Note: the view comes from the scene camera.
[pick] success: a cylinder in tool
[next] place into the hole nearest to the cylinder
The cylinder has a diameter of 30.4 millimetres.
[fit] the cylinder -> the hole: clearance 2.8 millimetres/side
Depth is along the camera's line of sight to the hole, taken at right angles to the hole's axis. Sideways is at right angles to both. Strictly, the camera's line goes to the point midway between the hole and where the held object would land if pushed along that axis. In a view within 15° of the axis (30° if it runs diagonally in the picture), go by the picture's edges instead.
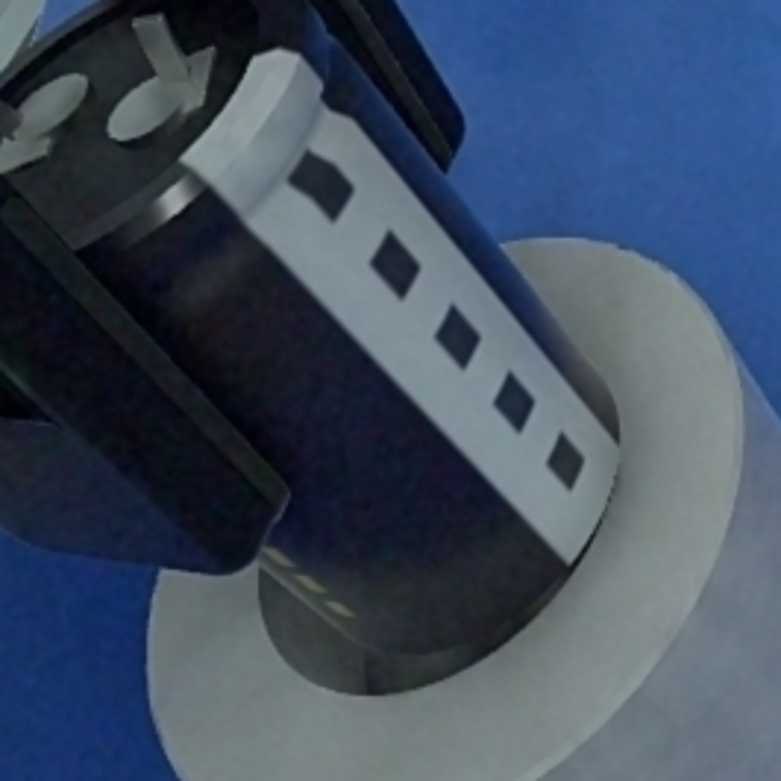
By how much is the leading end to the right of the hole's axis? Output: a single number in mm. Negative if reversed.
2.2
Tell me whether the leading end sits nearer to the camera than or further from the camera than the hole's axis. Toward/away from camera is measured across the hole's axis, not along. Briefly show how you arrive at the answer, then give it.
Leading end at (469, 491), hole at (437, 495)
Gap along the axis ≈ 0.6 mm
Pushed straight in, it lands at (472, 494)
Its miss has a component of 24.6 px nearer to the camera
Scale that way ≈ 8.0 px/mm
Offset = 24.6 / 8.0 = 3.1 mm
Answer: Nearer
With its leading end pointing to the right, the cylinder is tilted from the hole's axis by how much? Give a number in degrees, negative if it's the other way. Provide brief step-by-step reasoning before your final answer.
Leading end at (469, 491)
50 mm back along its center line: (116, 126)
If it were straight, that would be at (126, 120)
The difference has a component of 10.9 px to the left
At about 15.58 px/mm, that's 10.9 / 15.58 = 0.7 mm
Its back end leans asin(0.7 / 50) = 1° that way, so its leading end points to the right
Answer: 1
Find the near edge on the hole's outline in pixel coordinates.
(543, 610)
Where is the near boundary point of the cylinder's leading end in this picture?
(561, 587)
